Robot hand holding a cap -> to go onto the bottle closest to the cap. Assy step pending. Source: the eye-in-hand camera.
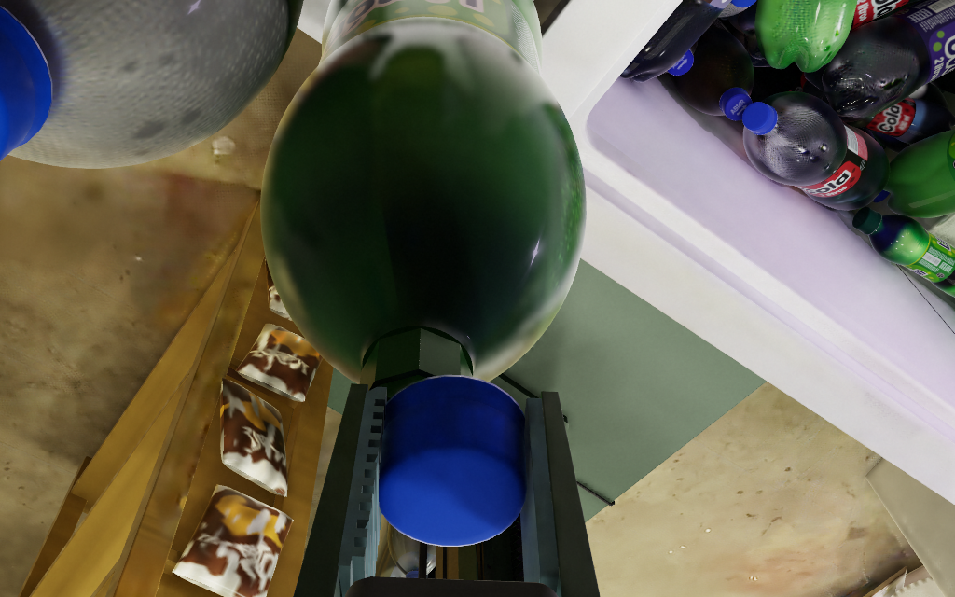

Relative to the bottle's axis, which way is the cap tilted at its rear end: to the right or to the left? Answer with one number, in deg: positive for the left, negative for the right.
1
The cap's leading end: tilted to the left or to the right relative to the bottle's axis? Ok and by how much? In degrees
Right, 1 deg
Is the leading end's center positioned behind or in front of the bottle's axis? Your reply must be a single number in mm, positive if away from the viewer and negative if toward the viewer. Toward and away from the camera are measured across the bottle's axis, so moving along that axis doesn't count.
-0.6
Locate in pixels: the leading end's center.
(452, 433)
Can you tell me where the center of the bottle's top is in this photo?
(415, 416)
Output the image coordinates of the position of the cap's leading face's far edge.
(450, 487)
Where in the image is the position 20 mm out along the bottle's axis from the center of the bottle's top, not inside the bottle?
(411, 483)
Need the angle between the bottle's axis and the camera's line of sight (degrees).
40 deg
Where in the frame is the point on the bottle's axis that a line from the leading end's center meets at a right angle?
(414, 434)
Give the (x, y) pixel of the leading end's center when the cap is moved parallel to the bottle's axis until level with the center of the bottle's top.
(452, 415)
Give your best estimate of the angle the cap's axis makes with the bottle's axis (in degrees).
2 deg
